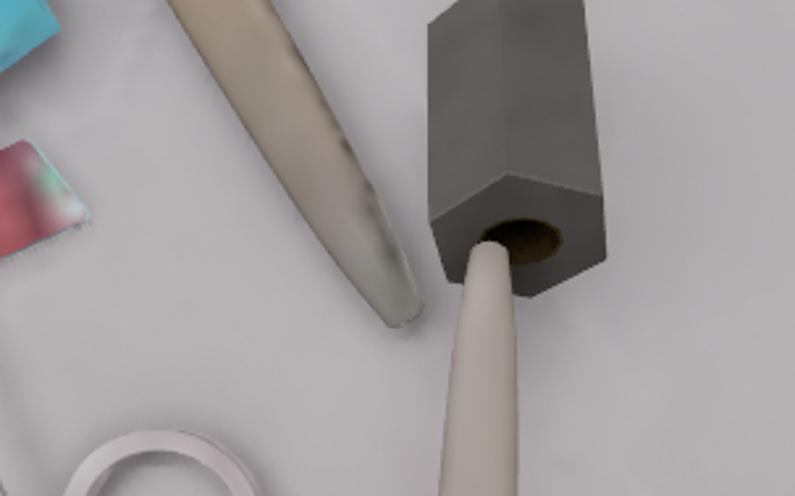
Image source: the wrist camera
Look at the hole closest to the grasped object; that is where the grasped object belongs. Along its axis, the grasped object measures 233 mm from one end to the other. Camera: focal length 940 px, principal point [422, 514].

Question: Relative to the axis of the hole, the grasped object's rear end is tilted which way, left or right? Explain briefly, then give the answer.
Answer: Leading end at [489, 246]
30 mm back along its center line: [483, 380]
If it were straight, that would be at [494, 374]
The difference has a component of 11.1 px left
At about 5.28 px/mm, that's 11.1 / 5.28 = 2.1 mm
Its rear end leans asin(2.1 / 30) = 4° that way, so its leading end points right
Final answer: Left

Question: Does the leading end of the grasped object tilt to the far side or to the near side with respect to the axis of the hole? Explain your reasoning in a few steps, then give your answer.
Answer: Leading end at [489, 246]
30 mm back along its center line: [483, 380]
If it were straight, that would be at [494, 374]
The difference has a component of 6.1 px to the far side
At about 2.79 px/mm, that's 6.1 / 2.79 = 2.2 mm
Its rear end leans asin(2.2 / 30) = 4° that way, so its leading end points to the near side
Final answer: Near side

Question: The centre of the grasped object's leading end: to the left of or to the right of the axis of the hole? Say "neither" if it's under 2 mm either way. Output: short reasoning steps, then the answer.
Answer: Leading end at [489, 246], hole at [520, 241]
Gap along the axis ≈ 1.2 mm
Pushed straight in, it lands at [489, 241]
Its miss has a component of 31.0 px left
Scale that way ≈ 4.98 px/mm
Offset = 31.0 / 4.98 = 6.2 mm
Final answer: Left

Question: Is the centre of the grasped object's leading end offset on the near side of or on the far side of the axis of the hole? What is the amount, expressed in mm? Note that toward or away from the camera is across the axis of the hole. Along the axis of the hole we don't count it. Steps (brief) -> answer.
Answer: Leading end at [489, 246], hole at [520, 241]
Gap along the axis ≈ 1.2 mm
Pushed straight in, it lands at [489, 241]
Its miss has a component of 2.4 px to the near side
Scale that way ≈ 3.27 px/mm
Offset = 2.4 / 3.27 = 0.7 mm
Final answer: Near side, 0.7 mm
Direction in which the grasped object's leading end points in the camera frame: [0.06, -0.95, 0.32]
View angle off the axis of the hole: 51°
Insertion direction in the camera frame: [0.00, -0.92, 0.40]
